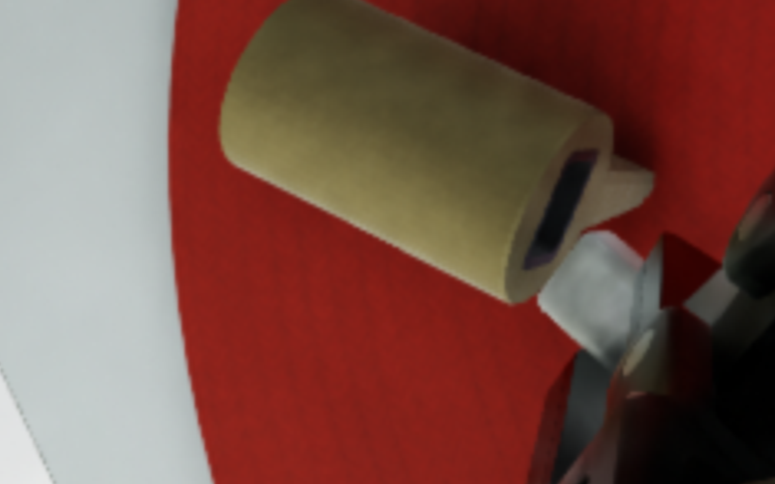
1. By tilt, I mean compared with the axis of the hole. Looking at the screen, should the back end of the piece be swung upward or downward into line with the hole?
upward
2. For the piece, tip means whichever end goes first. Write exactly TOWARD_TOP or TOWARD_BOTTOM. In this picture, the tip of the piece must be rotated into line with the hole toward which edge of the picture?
TOWARD_BOTTOM
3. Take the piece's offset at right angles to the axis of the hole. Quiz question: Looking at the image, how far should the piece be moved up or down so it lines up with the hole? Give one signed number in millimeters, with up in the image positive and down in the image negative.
+5.8 mm
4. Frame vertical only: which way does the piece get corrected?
Toward the top
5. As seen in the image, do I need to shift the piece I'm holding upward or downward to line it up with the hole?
upward
